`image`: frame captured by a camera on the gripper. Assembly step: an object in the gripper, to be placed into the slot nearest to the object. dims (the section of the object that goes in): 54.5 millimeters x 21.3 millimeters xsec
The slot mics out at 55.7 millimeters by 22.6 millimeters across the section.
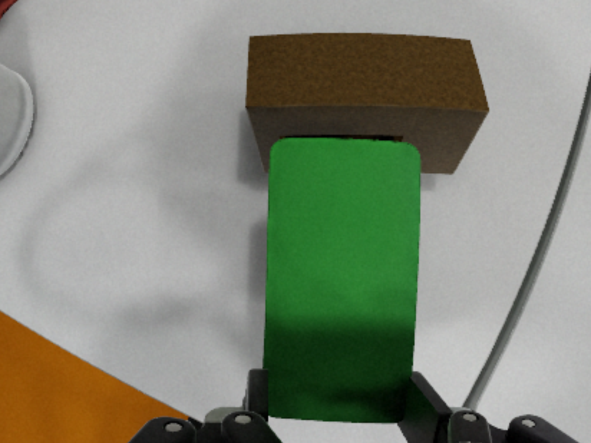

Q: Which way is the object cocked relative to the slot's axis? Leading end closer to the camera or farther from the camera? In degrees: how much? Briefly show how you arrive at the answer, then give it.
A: If it were straight, the object would be seen about 59° from end-on
It's seen about 75° from end-on
Its rear end leans 75 - 59 = 16° farther from the camera, so its leading end points closer to the camera
Final answer: 16° closer
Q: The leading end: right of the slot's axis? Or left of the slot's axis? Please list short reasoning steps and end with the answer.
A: Leading end at (344, 145), slot at (340, 147)
Gap along the axis ≈ 19.4 mm
Pushed straight in, it lands at (342, 104)
Its miss has a component of 4.0 px right
Scale that way ≈ 2.31 px/mm
Offset = 4.0 / 2.31 = 1.7 mm
Final answer: right
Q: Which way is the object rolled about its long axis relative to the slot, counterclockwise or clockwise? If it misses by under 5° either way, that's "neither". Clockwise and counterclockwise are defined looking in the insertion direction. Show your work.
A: Across its leading end, its midline runs from (280, 144) to (408, 149)
Matched to the slot, that would run from (280, 144) to (408, 149)
So it's rolled about 0°
Final answer: neither
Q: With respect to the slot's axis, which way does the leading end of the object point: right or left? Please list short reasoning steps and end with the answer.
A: Leading end at (344, 145)
50 mm back along its center line: (342, 276)
If it were straight, that would be at (349, 272)
The difference has a component of 7.8 px left
At about 2.78 px/mm, that's 7.8 / 2.78 = 2.8 mm
Its rear end leans asin(2.8 / 50) = 3° that way, so its leading end points right
Final answer: right
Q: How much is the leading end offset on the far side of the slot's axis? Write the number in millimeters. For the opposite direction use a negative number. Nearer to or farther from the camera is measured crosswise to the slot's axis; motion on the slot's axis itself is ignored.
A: -34.2
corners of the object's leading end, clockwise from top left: (277, 137), (414, 142), (404, 155), (282, 151)
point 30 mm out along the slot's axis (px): (343, 205)
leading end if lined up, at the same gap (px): (342, 184)
